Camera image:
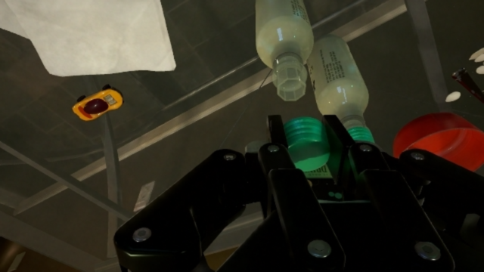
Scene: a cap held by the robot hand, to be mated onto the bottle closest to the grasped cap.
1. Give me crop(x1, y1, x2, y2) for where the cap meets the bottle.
crop(250, 10, 420, 180)
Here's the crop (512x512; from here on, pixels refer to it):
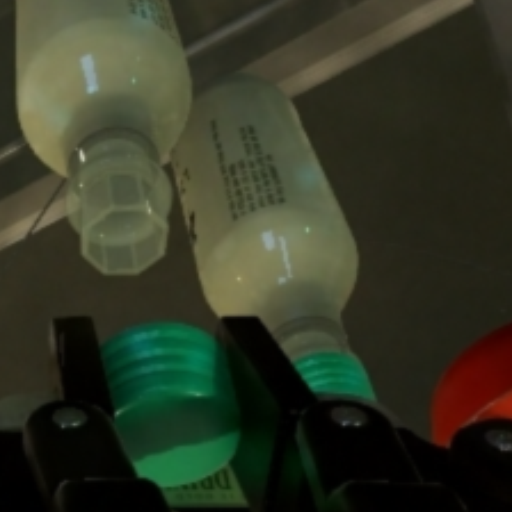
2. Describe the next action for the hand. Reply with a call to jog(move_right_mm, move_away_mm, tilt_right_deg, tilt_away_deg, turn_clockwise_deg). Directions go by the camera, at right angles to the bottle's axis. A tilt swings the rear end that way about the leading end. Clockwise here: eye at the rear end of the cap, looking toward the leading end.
jog(-2.0, 6.6, 0, -1, 0)
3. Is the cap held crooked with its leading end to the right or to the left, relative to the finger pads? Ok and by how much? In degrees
Right, 0.3 deg
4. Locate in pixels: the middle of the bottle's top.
[124, 240]
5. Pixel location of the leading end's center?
[155, 372]
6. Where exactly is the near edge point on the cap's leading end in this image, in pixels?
[147, 320]
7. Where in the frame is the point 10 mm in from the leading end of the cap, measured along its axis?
[162, 412]
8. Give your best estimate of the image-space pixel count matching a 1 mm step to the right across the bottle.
4.5
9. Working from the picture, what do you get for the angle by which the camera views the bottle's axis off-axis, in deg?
35.7 deg
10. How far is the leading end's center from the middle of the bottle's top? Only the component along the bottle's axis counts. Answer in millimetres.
50.8 mm
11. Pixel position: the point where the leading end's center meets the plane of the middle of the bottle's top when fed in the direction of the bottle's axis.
[129, 215]
